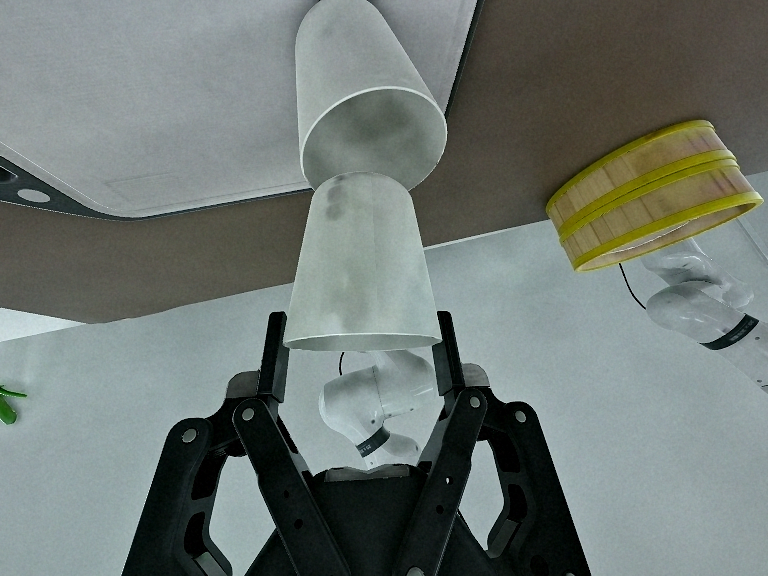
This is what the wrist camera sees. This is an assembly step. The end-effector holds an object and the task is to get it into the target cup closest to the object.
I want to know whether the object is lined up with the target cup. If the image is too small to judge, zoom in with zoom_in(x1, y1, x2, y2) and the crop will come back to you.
zoom_in(190, 0, 560, 370)
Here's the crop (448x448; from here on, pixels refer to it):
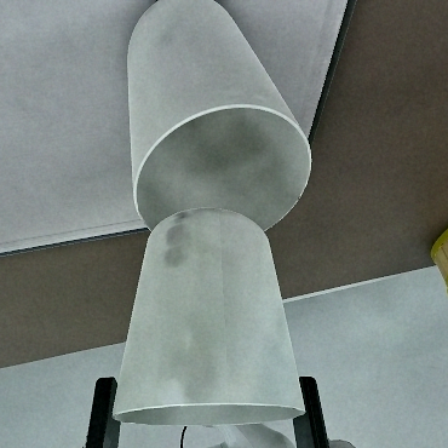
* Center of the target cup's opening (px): [224, 193]
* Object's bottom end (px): [209, 244]
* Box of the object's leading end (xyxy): [152, 204, 264, 273]
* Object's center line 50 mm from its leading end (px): [210, 342]
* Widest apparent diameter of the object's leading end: 112 px
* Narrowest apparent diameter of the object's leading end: 68 px
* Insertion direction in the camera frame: [-0.25, -0.93, 0.27]
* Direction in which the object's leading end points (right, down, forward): [-0.03, -0.95, 0.30]
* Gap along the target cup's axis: 8.0 mm
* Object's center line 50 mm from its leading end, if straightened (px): [235, 339]
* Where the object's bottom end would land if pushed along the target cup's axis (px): [205, 230]
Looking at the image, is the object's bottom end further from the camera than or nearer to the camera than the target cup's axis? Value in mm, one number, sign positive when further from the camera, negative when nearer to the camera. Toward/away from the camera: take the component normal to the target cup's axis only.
20.3
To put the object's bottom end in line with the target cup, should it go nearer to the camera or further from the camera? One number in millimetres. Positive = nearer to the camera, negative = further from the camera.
20.3
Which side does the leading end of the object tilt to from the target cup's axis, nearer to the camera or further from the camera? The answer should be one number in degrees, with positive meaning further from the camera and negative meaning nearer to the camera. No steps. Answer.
3
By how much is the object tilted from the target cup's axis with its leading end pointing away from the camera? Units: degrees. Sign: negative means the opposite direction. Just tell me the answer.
3
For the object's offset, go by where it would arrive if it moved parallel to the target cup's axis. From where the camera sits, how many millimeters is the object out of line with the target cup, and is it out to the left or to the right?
13.2 mm, to the left
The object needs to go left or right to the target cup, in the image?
Right
